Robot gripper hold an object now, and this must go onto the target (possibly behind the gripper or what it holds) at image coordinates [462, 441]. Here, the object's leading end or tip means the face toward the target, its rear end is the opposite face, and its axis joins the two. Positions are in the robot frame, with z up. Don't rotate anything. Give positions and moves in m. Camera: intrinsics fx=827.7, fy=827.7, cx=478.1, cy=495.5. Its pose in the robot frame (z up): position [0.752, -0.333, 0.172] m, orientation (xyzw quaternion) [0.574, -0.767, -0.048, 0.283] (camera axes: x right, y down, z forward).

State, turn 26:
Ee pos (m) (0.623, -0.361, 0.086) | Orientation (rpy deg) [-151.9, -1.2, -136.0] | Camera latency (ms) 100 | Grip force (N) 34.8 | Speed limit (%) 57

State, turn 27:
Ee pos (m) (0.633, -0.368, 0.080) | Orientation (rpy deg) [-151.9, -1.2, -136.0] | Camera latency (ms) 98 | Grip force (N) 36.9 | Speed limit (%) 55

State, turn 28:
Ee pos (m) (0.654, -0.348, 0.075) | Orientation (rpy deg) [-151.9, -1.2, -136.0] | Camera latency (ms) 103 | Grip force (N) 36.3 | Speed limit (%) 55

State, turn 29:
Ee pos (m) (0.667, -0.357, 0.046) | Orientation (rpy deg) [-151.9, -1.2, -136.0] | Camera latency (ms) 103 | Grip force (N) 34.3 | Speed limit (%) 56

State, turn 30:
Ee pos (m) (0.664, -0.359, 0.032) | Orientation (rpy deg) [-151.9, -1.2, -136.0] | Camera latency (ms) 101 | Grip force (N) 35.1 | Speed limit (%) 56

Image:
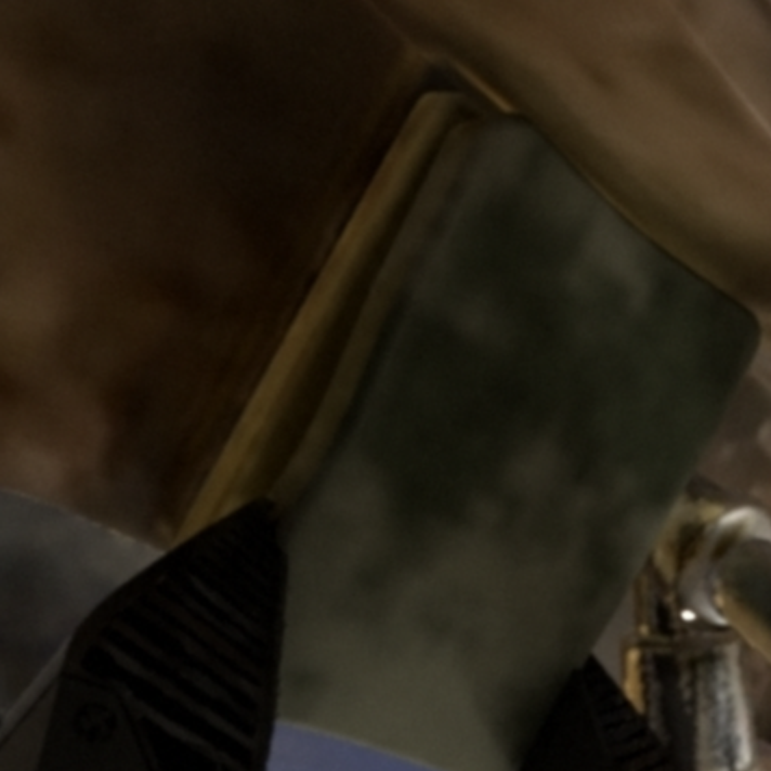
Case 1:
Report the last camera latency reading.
101 ms
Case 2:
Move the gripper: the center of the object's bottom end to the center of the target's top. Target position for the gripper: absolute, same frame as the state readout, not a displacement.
(0.664, -0.363, 0.021)
